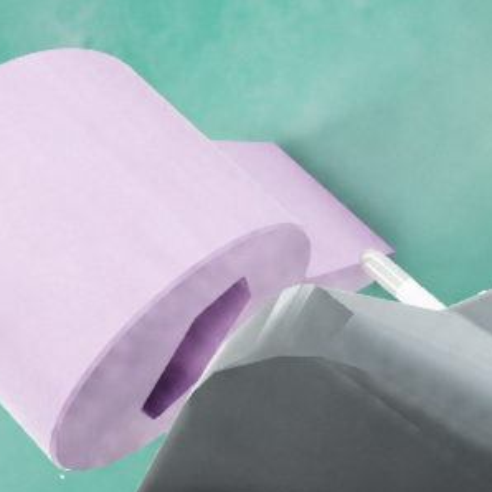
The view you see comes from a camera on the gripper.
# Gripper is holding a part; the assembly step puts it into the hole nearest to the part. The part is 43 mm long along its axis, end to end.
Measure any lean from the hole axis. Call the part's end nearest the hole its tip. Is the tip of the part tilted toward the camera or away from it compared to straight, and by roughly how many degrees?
Away from the camera, 7°
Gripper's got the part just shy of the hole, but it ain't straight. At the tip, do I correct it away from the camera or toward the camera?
Toward
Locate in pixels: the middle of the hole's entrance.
[196, 352]
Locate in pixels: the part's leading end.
[334, 295]
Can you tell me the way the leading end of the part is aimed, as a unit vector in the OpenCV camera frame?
[-0.69, -0.65, 0.32]
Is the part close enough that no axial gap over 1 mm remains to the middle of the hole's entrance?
no
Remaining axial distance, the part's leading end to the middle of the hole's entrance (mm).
10.9 mm
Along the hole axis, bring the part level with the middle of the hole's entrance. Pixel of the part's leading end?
[288, 252]
